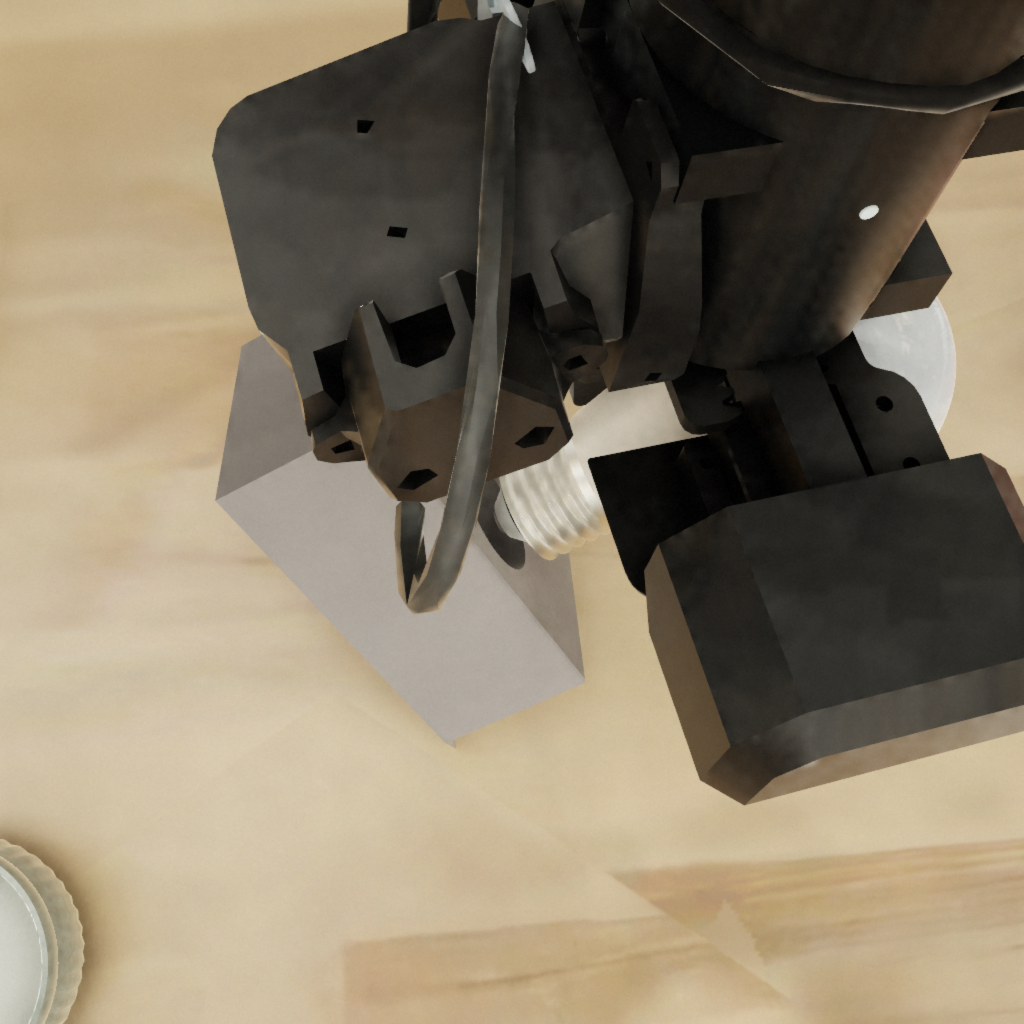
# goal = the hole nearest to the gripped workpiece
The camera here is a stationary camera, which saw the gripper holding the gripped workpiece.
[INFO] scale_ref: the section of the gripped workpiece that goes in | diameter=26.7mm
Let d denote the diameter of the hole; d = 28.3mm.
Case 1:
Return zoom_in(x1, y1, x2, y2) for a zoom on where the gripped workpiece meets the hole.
zoom_in(420, 380, 740, 700)
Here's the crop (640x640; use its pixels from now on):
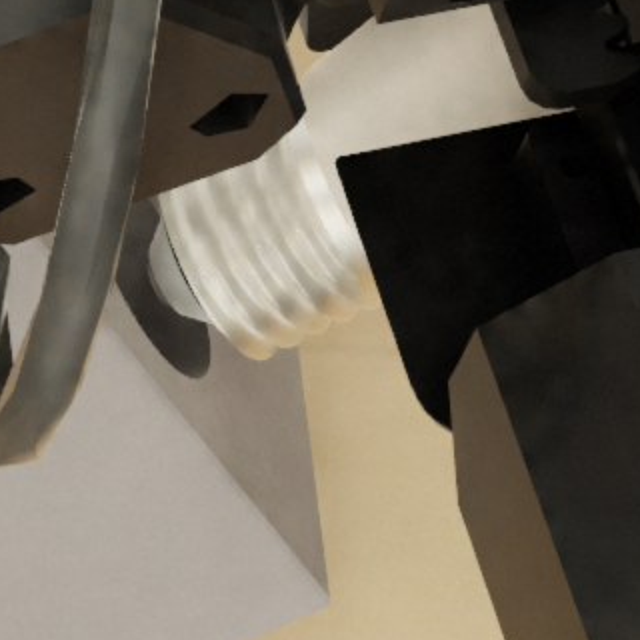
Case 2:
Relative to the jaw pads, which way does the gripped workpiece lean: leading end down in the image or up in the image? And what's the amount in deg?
down, 1°
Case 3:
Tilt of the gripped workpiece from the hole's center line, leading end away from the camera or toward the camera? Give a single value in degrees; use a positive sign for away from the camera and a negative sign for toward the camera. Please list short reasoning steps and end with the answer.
Leading end at [159, 284]
30 mm back along its center line: [383, 176]
If it were straight, that would be at [384, 176]
The difference has a component of 1.3 px toward the camera
At about 1.84 px/mm, that's 1.3 / 1.84 = 0.7 mm
Its tail end leans asin(0.7 / 30) = 1° that way, so its leading end points away from the camera
=> +1
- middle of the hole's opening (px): [150, 269]
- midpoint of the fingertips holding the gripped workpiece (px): [415, 185]
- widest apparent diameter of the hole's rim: 240 px
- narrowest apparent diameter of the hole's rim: 71 px
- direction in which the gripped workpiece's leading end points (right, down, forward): [-0.86, 0.42, 0.31]
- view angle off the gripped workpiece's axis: 71°
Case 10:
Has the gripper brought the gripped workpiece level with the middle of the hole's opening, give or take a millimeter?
yes
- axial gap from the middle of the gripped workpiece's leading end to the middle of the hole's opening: 0.2 mm
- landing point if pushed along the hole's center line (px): [158, 285]
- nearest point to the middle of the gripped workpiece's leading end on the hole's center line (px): [151, 268]
